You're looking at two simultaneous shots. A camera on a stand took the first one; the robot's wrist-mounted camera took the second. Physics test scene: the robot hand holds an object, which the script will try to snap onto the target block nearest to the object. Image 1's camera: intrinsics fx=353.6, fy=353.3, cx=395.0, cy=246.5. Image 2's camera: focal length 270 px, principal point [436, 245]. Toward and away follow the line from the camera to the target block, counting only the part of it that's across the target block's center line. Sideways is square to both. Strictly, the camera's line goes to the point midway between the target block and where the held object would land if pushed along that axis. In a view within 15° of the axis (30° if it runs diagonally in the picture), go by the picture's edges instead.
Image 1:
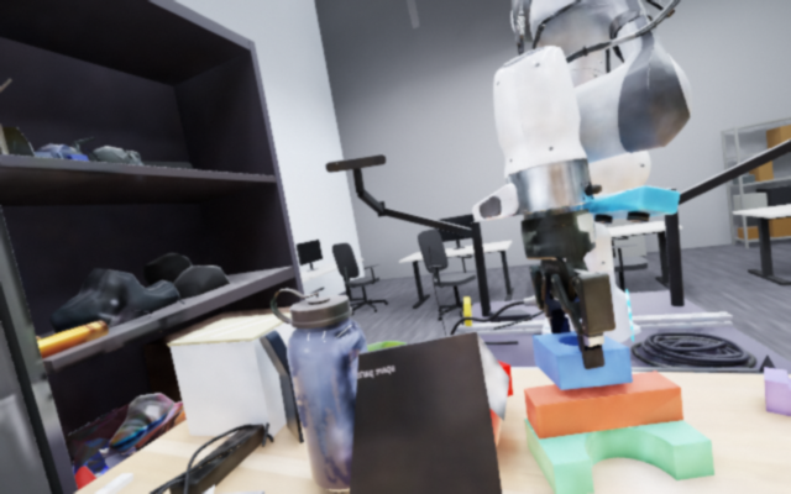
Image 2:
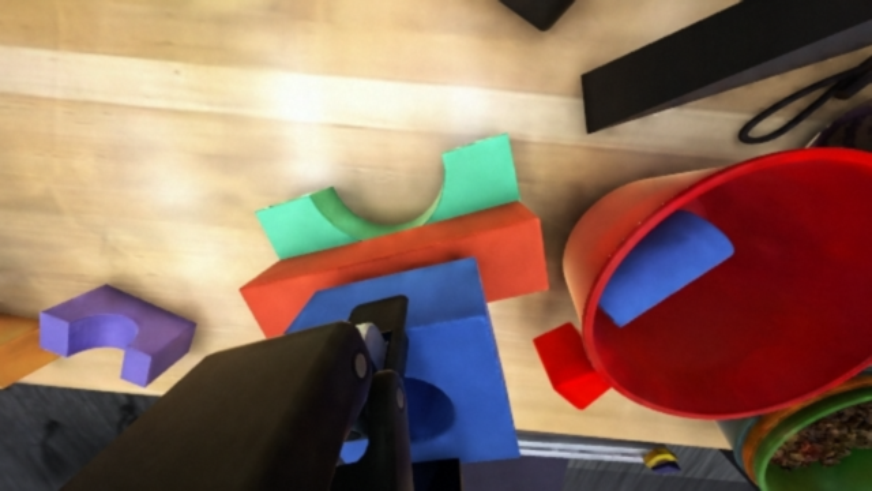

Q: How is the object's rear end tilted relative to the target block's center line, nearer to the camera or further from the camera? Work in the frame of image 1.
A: Further
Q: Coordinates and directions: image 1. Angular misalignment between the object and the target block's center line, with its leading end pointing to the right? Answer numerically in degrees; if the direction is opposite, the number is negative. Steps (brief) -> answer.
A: Leading end at [579, 372]
30 mm back along its center line: [576, 347]
If it were straight, that would be at [576, 348]
The difference has a component of 0.0 px to the left
At about 0.97 px/mm, that's 0.0 / 0.97 = 0.0 mm
Its rear end leans asin(0.0 / 30) = 0° that way
So: 0
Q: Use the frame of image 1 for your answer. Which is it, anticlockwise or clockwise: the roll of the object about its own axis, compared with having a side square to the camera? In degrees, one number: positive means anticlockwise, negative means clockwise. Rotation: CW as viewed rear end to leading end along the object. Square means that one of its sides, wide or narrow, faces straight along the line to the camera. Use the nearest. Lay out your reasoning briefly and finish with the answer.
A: Across its leading end, its midline runs from [546, 376] to [612, 369]
Square to the camera, that would run from [544, 371] to [617, 374]
So it's rolled about 23° anticlockwise
So: 23
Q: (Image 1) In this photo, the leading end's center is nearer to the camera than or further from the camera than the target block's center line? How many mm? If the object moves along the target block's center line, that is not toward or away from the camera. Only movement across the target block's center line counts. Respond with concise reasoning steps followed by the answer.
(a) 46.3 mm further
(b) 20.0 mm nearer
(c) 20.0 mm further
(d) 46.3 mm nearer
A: Image 1: leading end at [579, 372], target block at [597, 387]
Image 2: leading end at [416, 336], target block at [390, 291]
Let g be the gap along the axis, d the offset away from image 1's camera, and s the offset to the right in image 1
s ≈ -16.3 mm
In image 1 it looks 13.8 mm out along the axis: 0.88 g + 0.47 d + 0.01 s = 13.8
In image 2 it looks 16.6 mm out along the axis: 0.53 g + 0.83 d + 0.17 s = 16.6
Solving: g = 5.2 mm, d = 20.0 mm
So: c
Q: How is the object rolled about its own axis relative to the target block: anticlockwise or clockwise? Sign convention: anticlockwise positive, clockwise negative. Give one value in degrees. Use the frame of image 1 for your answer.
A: 0
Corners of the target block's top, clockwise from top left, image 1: [522, 387], [655, 369], [681, 386], [534, 406]
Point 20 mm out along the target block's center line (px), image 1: [595, 369]
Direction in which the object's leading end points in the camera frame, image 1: [0.12, 0.99, 0.02]
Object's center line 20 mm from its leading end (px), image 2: [411, 370]
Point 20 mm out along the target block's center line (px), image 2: [380, 315]
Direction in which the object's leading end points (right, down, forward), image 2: [0.05, -0.43, 0.90]
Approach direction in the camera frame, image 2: [0.03, -0.35, 0.94]
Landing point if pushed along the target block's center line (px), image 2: [417, 330]
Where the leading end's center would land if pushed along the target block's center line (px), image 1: [580, 377]
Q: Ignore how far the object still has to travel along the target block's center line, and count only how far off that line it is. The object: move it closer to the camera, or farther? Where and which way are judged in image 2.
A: Closer
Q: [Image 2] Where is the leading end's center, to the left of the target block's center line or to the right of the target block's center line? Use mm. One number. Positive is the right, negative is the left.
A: 17.9
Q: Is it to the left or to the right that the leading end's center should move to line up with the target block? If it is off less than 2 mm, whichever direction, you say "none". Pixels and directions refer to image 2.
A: Left
